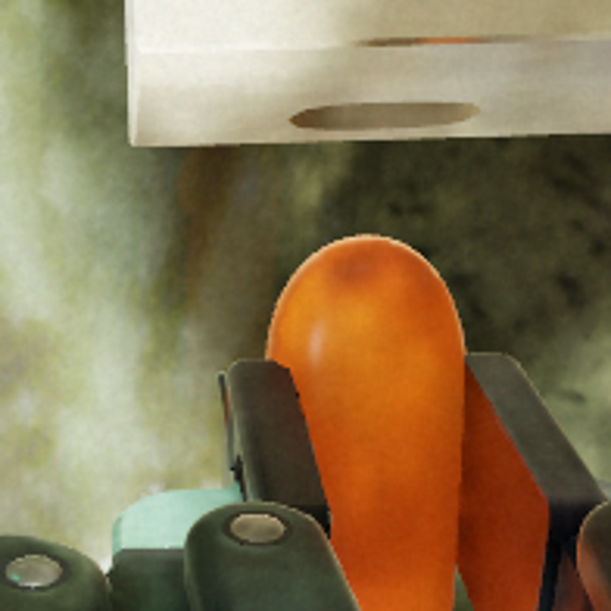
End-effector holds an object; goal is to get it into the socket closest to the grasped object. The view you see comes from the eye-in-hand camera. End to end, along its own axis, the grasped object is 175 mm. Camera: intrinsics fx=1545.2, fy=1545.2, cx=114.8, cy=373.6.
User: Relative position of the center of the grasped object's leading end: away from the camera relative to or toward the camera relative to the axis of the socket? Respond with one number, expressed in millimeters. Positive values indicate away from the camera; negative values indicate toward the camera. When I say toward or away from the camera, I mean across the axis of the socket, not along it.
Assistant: -12.4
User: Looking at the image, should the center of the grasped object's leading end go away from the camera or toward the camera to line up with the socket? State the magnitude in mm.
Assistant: away, 12.4 mm
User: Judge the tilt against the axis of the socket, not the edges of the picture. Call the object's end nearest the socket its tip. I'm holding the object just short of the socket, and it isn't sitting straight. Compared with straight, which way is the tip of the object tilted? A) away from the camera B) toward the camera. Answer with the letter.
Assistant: B
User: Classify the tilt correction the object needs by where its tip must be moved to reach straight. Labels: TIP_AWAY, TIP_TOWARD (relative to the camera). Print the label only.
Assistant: TIP_AWAY
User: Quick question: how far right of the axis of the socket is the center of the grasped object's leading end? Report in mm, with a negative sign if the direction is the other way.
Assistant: -2.9
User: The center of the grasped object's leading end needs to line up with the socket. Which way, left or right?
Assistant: right
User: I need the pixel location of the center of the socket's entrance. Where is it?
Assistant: [384, 116]
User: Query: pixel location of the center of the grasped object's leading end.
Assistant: [363, 235]
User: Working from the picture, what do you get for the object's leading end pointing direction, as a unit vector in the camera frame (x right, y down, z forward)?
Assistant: [-0.04, -1.00, -0.01]
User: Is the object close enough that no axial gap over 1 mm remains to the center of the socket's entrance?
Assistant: no
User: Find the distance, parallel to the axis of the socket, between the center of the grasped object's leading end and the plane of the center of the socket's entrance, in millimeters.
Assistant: 15.9 mm
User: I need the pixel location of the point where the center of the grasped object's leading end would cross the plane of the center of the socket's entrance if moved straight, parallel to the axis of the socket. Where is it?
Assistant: [356, 91]
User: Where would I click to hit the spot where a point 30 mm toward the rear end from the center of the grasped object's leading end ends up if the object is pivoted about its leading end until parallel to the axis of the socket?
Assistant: [375, 512]
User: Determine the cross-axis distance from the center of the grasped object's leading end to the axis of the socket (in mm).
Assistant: 12.8 mm
